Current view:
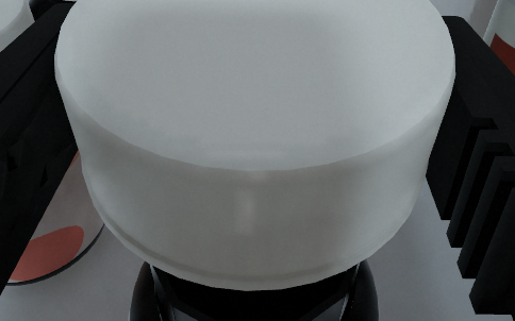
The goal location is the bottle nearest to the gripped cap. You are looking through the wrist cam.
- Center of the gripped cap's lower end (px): (259, 126)
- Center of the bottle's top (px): (256, 224)
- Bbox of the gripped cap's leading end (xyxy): [85, 31, 424, 289]
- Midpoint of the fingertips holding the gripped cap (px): (261, 57)
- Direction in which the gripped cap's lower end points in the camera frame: [-0.05, 0.77, 0.64]
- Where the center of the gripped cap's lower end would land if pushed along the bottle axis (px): (257, 246)
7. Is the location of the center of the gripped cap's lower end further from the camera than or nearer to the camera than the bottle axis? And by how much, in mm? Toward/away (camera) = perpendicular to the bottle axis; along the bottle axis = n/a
Nearer, 5 mm
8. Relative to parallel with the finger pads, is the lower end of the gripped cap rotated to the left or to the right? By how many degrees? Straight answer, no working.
Left, 0.3 deg
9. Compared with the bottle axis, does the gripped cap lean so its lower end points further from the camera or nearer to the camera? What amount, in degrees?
Further, 0.4 deg
